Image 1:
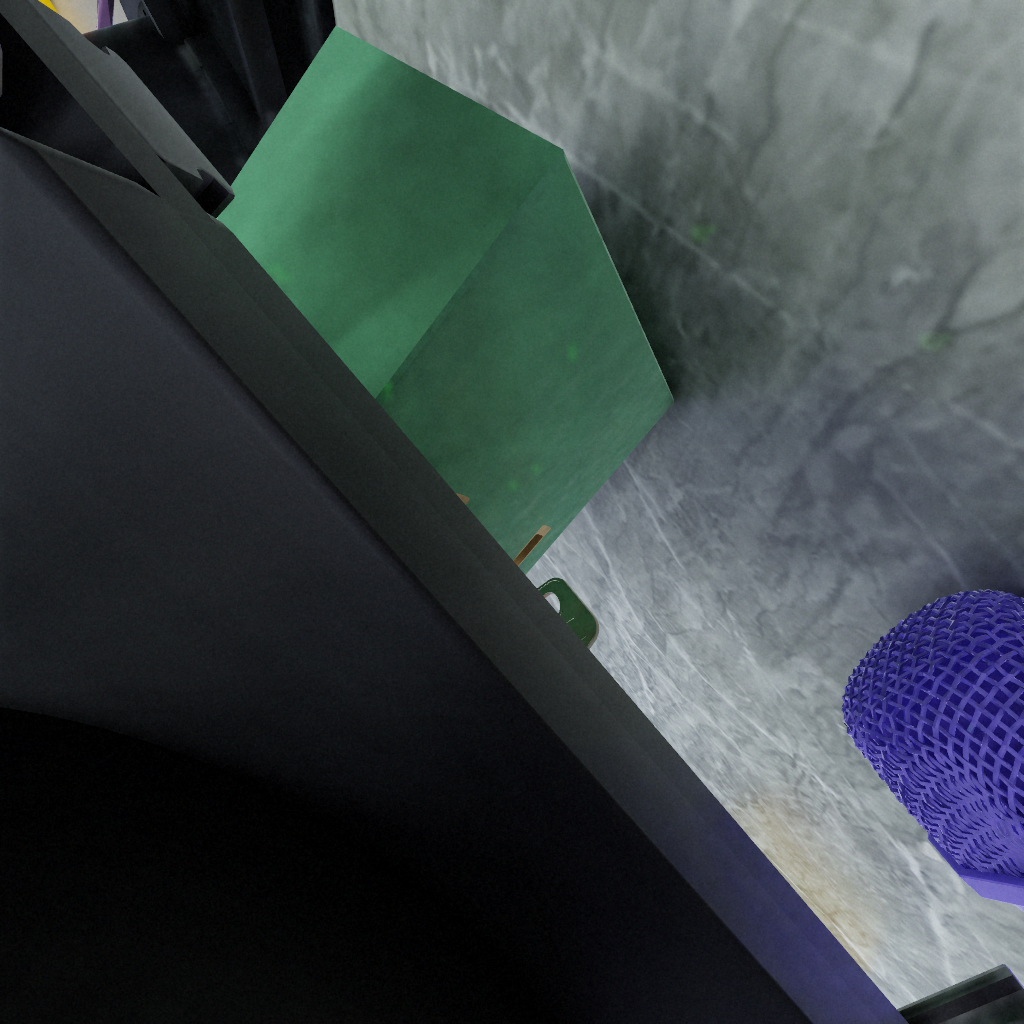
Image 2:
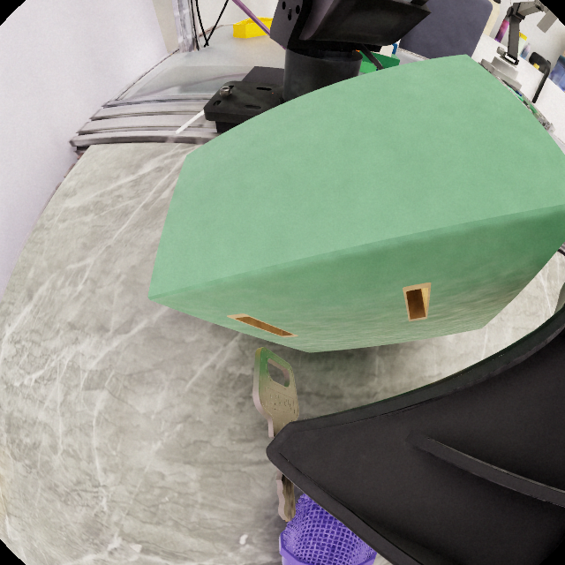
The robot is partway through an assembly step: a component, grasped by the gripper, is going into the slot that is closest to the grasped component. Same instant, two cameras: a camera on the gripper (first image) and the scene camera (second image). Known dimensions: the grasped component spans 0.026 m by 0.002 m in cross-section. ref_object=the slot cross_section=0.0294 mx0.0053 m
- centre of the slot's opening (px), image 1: [505, 575]
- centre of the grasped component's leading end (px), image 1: [527, 596]
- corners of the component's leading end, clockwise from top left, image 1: [495, 618], [556, 573], [560, 574], [499, 619]
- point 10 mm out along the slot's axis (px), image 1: [530, 600]
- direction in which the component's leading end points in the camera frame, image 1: [-0.42, -0.74, 0.53]
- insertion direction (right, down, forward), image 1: [-0.66, -0.63, 0.40]
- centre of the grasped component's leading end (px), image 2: [275, 356]
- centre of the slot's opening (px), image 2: [267, 327]
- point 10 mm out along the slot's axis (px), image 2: [267, 357]
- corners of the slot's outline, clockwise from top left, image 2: [233, 318], [248, 316], [294, 334], [281, 336]
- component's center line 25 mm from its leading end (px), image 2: [281, 433]
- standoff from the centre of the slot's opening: 10 mm
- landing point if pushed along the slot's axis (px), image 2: [276, 327]
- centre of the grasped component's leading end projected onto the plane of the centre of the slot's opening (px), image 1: [503, 572]
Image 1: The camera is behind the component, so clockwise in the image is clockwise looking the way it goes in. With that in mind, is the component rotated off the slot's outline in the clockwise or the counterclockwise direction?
It's rotated off in the clockwise direction.
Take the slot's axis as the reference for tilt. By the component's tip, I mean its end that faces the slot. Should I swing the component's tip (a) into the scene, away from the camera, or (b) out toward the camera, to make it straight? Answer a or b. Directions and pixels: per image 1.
b
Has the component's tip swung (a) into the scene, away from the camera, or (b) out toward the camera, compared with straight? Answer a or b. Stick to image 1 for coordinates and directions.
a
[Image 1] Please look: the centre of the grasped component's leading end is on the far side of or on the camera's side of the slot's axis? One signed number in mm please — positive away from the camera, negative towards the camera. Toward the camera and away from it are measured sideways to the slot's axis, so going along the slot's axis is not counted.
-3
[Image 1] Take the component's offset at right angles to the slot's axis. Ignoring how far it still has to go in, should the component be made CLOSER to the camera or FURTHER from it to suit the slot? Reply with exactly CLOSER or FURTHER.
FURTHER
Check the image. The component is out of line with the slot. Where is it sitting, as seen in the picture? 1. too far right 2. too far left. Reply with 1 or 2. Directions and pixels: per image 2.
1
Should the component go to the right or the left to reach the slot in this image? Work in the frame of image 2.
The left
